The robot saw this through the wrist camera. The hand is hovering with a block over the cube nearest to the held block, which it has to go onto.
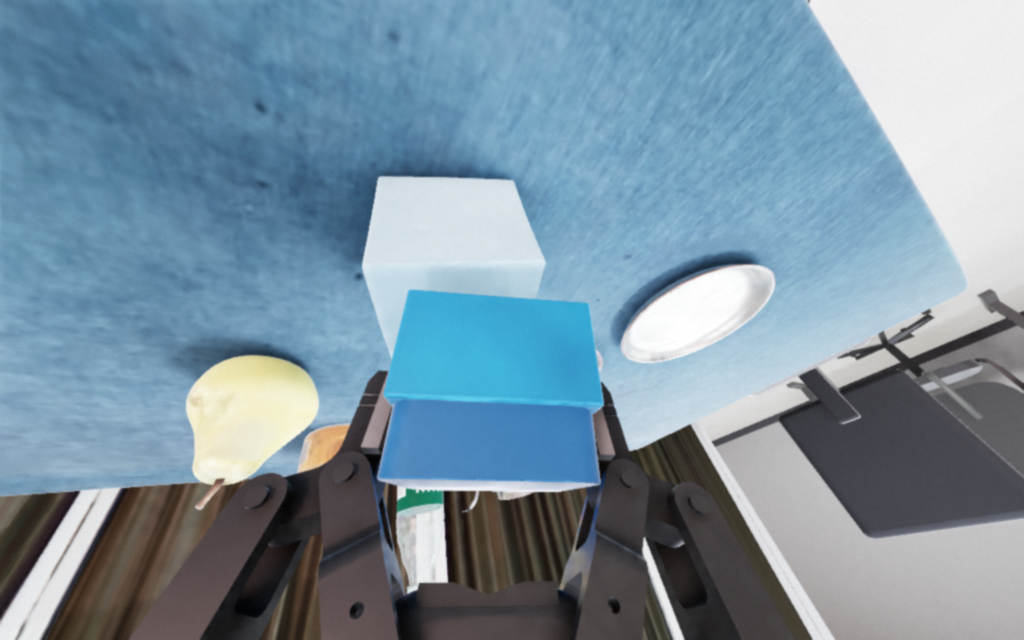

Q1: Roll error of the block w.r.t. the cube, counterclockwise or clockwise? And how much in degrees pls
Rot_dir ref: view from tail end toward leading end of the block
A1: 2° counterclockwise
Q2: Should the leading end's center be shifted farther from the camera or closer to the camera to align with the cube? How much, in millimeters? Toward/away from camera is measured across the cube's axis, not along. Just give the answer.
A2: 2.1 mm farther
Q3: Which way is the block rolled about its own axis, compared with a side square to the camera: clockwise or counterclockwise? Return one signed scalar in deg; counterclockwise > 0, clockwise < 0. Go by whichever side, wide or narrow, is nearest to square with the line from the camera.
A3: -3
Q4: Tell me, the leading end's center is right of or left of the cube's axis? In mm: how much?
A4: 14.6 mm right
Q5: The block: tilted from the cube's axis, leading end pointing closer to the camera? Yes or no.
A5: Yes
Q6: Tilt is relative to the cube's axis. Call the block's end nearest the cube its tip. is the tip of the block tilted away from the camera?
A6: no
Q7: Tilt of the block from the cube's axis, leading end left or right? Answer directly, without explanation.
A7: Right
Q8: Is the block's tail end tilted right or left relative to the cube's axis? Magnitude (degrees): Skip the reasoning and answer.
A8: 12° left
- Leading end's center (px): (495, 338)
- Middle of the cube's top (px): (459, 325)
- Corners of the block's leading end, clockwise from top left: (407, 288), (590, 302), (550, 370), (429, 363)
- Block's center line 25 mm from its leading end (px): (492, 396)
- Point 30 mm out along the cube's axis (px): (465, 385)
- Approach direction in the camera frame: [-0.19, -0.77, 0.61]
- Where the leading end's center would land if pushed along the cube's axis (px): (491, 318)
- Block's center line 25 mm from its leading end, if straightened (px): (505, 392)
